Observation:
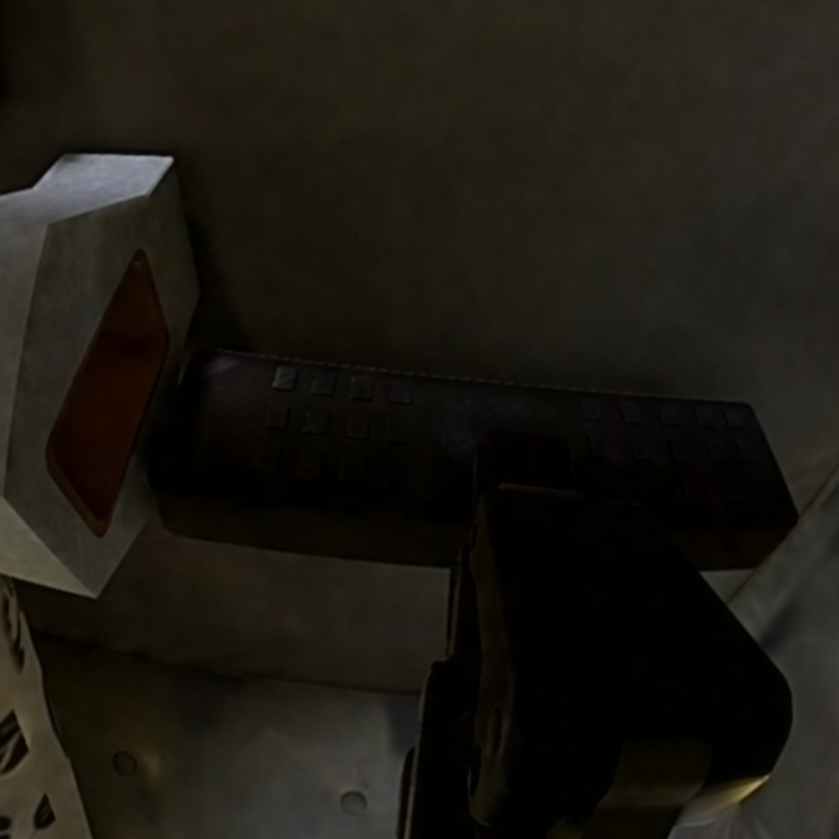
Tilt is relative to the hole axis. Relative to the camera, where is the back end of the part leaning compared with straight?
Away from the camera

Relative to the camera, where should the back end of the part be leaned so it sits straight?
Toward the camera

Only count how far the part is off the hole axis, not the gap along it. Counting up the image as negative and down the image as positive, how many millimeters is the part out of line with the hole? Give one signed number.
+9 mm

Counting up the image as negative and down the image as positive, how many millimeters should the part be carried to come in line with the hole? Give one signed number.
-9 mm

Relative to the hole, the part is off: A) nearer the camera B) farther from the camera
B

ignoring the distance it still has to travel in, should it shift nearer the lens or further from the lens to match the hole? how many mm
nearer the lens, 33 mm
